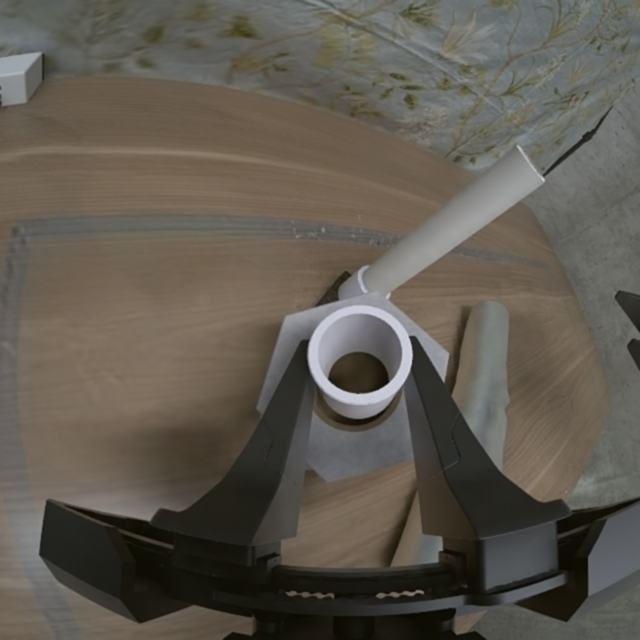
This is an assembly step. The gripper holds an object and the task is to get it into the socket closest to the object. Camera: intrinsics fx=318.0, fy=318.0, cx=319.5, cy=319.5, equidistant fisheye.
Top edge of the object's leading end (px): (357, 344)
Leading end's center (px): (358, 380)
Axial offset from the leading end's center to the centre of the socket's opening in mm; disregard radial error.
Can't tell exactly when looking along the axis: roughly 0 to 12 mm. A look from the side would help.
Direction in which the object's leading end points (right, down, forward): [0.10, 0.40, 0.91]
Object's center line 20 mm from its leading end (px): (359, 368)
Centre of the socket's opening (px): (354, 382)
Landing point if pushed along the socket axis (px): (358, 381)
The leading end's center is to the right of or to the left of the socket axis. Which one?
Right
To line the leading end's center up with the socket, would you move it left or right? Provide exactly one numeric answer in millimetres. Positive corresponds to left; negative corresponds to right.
2
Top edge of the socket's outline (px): (353, 341)
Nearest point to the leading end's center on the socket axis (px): (354, 381)
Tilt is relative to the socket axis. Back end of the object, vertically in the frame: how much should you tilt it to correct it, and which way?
4.4°, down
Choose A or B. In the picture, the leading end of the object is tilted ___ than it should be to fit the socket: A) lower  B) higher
A
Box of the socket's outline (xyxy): [311, 341, 396, 425]
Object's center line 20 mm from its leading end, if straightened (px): (358, 372)
